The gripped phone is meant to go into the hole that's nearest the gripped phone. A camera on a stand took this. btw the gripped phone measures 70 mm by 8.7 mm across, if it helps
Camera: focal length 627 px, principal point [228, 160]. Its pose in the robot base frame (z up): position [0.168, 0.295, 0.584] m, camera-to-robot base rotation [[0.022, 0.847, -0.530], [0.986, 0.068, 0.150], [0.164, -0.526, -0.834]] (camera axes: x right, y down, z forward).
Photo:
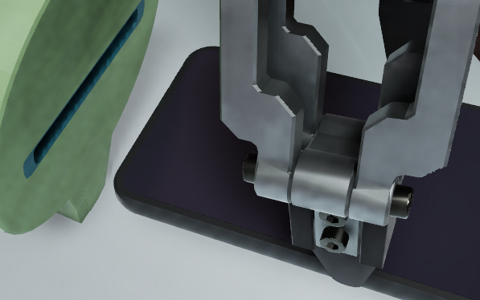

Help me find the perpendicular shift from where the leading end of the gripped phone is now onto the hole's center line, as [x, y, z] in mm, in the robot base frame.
[-2.7, 1.2, 0.1]
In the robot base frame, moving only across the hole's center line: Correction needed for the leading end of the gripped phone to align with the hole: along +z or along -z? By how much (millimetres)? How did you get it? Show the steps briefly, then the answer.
Move toward the bottom of the picture ≈ -2.5 mm, along [0.76, -0.32, -0.57]
Move to the far side ≈ 1.6 mm, along [-0.52, 0.22, -0.82]
z: -2.5 × -0.57 + 1.6 × -0.82 = 0.1 mm
So: 0.1 mm +z
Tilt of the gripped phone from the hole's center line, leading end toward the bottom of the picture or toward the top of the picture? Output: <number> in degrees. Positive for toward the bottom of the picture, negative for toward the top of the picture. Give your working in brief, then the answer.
Leading end at [154, 116]
50 mm back along its center line: [299, 155]
If it were straight, that would be at [294, 176]
The difference has a component of 20.8 px toward the top of the picture
At about 3.15 px/mm, that's 20.8 / 3.15 = 6.6 mm
Its rear end leans asin(6.6 / 50) = 8° that way, so its leading end points toward the bottom of the picture
So: 8
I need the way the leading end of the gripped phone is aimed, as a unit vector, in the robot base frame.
[-0.39, -0.89, -0.24]
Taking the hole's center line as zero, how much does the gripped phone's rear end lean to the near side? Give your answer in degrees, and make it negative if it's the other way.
12
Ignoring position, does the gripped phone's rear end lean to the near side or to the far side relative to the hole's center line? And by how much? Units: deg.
12 degrees to the near side
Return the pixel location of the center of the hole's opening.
[90, 81]
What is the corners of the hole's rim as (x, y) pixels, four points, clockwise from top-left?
[138, 6], [137, 24], [35, 167], [32, 151]
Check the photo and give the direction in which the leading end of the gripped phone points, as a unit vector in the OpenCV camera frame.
[-0.92, -0.26, 0.28]
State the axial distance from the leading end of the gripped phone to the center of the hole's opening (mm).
25.2
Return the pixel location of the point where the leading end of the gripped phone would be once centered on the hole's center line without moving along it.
[158, 110]
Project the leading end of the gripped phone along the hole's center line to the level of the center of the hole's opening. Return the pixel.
[86, 87]
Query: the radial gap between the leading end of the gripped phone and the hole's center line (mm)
2.9
